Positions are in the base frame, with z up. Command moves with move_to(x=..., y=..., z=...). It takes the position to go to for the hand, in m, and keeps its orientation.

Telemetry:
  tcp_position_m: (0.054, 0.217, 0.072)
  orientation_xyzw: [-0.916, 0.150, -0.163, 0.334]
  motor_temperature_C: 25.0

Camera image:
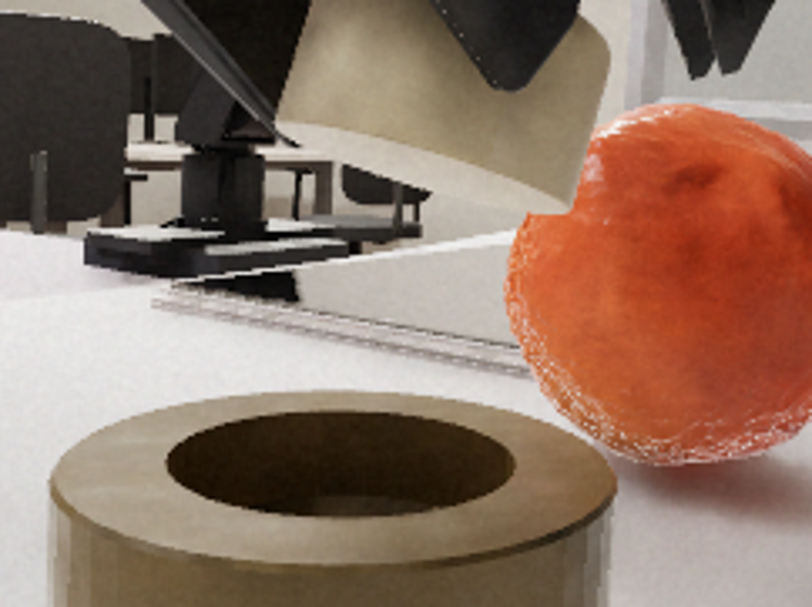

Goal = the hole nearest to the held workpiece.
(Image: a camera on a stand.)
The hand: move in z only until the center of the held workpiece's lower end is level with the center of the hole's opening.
move_to(x=0.054, y=0.217, z=0.043)
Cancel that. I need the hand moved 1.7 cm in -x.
move_to(x=0.037, y=0.217, z=0.072)
